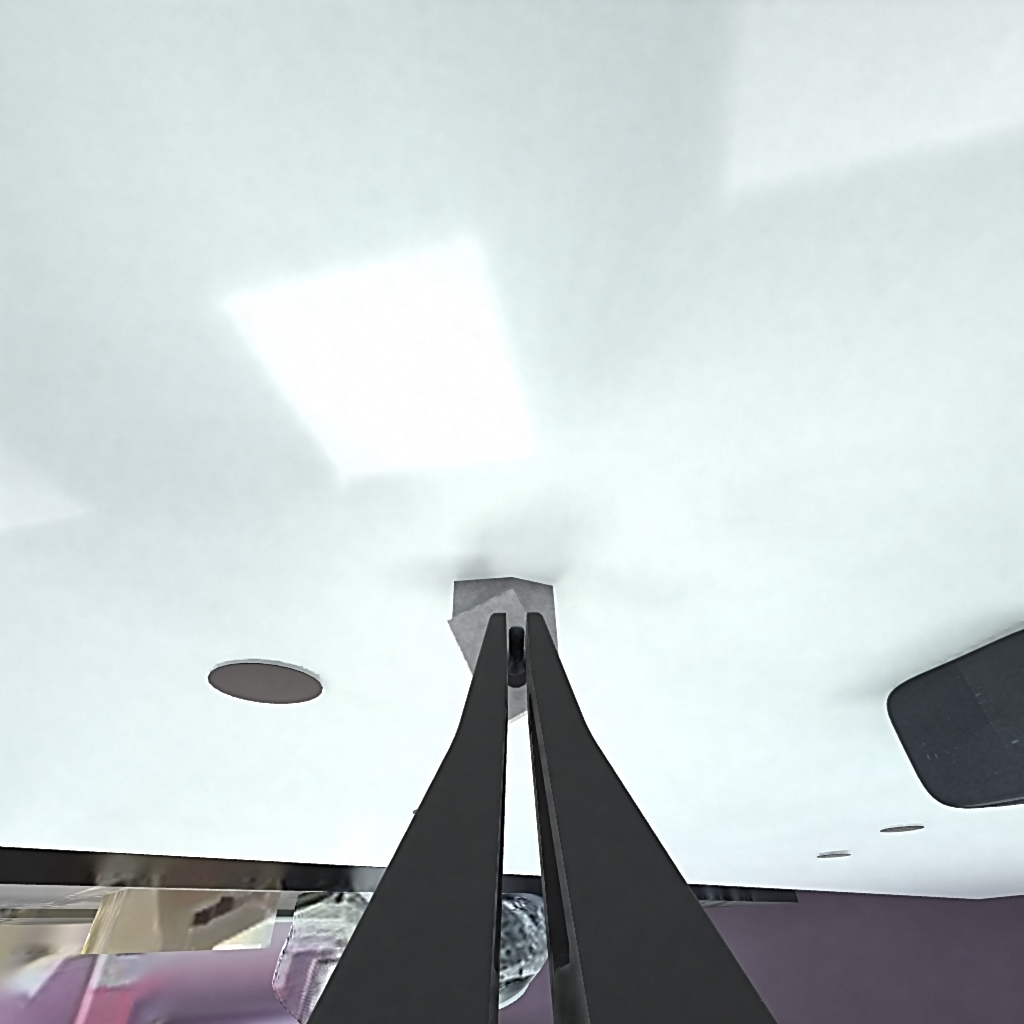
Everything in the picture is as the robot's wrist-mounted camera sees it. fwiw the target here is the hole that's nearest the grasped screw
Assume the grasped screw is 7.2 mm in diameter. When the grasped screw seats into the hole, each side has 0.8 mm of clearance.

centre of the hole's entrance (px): x=515, y=673
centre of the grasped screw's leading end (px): x=515, y=661
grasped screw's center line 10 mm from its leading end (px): x=516, y=644
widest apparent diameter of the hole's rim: 29 px
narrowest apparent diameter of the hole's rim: 28 px
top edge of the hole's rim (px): x=515, y=658
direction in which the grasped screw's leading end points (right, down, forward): [0.00, 0.61, 0.79]
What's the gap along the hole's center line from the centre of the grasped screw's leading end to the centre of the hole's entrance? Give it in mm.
Can't tell exactly when looking along the axis: roughly 20 to 38 mm. A side view would settle it.
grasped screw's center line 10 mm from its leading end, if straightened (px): x=516, y=652
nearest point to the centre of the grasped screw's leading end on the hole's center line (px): x=518, y=649
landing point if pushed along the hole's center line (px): x=513, y=683
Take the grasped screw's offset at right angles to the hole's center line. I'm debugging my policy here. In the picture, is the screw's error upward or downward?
Downward
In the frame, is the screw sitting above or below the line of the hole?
Below
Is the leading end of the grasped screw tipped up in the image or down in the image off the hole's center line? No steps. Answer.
down
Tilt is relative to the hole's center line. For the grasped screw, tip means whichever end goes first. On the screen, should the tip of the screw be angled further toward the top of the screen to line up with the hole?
Yes
